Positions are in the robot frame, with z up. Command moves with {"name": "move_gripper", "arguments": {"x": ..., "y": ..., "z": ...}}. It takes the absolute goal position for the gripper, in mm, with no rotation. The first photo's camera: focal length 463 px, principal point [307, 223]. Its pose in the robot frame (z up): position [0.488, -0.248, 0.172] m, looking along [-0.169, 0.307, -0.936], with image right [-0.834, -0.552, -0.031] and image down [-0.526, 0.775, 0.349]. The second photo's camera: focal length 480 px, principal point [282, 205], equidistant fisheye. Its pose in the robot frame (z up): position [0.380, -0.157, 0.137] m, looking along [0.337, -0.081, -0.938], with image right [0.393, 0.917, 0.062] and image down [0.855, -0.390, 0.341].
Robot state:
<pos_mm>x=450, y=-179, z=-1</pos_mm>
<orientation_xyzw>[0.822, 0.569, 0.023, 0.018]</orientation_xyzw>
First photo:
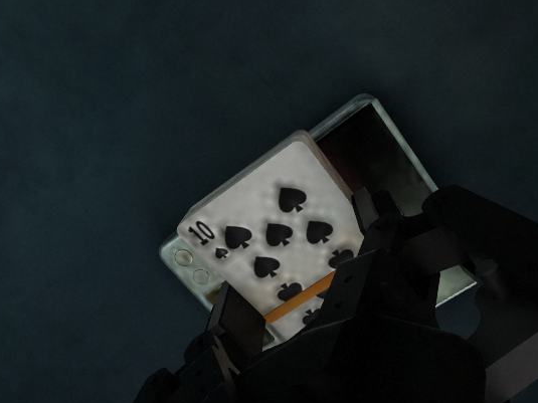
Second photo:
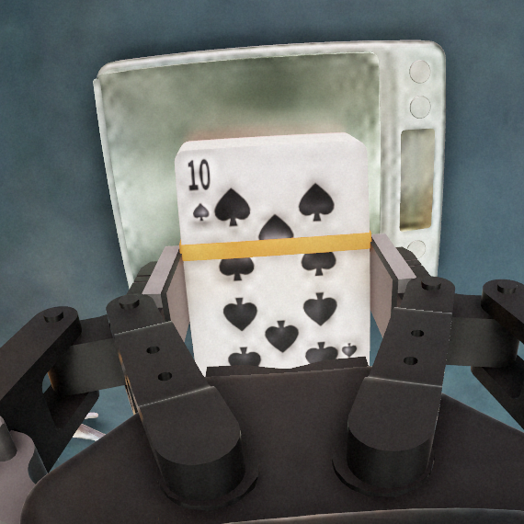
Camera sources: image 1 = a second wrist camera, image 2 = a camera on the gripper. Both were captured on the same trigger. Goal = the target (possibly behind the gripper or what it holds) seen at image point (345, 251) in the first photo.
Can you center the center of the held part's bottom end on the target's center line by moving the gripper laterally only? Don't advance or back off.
{"name": "move_gripper", "arguments": {"x": 430, "y": -180, "z": -1}}
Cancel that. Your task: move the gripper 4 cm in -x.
{"name": "move_gripper", "arguments": {"x": 410, "y": -179, "z": -1}}
